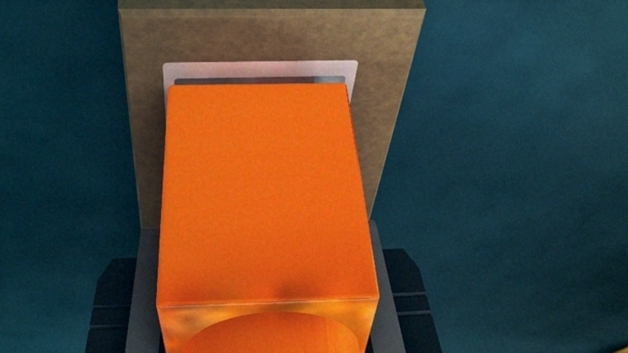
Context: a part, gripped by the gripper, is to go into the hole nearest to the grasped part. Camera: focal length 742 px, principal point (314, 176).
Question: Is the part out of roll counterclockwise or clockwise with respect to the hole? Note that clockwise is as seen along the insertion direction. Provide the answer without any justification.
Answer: Counterclockwise
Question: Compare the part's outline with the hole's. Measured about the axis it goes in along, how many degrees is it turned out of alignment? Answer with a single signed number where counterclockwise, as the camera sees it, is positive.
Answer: +3 degrees
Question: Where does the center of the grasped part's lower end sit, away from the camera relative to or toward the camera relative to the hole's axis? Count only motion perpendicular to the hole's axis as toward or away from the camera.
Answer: Toward
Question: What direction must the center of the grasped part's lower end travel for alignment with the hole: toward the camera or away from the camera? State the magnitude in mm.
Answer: Away, 5.4 mm
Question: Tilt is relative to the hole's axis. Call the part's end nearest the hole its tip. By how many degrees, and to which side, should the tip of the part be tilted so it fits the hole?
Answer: 4° to the left
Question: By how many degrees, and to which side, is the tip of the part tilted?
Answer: 4° to the right
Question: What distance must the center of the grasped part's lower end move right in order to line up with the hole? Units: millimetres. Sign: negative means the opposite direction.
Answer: -0.8
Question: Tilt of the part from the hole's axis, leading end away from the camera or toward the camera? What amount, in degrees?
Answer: Toward, 2°
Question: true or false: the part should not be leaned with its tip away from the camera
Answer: false
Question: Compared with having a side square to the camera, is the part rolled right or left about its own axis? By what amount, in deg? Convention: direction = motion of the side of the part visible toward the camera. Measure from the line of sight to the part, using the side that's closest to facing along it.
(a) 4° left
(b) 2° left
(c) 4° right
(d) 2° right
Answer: d
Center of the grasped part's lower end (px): (257, 194)
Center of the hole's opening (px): (253, 191)
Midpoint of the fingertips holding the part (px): (260, 281)
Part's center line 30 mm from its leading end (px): (263, 333)
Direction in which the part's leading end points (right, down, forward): [-0.08, -0.78, 0.62]
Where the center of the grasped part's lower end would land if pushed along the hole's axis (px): (254, 173)
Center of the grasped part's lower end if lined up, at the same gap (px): (255, 211)
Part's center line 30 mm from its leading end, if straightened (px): (275, 329)
